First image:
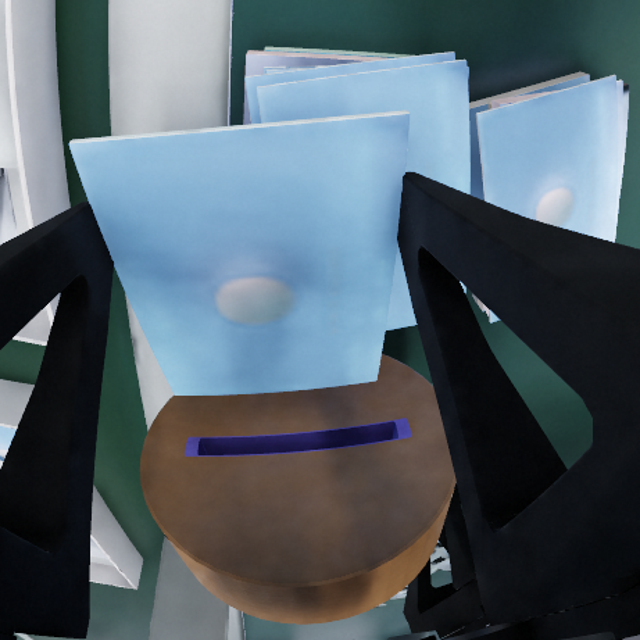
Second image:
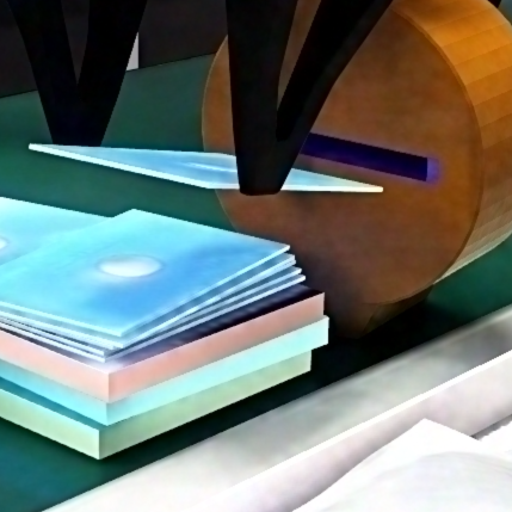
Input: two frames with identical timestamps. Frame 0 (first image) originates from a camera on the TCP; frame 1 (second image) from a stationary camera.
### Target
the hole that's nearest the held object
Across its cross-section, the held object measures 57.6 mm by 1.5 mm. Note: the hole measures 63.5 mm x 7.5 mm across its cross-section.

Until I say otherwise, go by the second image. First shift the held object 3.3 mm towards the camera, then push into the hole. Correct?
No. That move goes the wrong way. Swing the held object's back end 14 degrees down in the image and 6 degrees away from the camera, pivoting on its leading end. Move the held object 3.3 mm away from the camera. Then push it straight in.
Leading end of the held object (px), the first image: (275, 390)
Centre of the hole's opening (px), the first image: (297, 442)
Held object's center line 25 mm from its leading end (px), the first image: (267, 344)
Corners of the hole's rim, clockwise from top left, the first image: (199, 437), (394, 421), (399, 438), (197, 455)
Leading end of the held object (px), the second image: (300, 172)
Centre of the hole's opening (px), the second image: (337, 150)
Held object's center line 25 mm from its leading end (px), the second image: (252, 170)
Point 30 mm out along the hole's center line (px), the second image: (284, 172)
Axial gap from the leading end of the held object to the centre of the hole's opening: 27.2 mm
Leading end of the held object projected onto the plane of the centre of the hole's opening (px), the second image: (347, 152)
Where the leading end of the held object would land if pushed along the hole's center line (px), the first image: (285, 443)
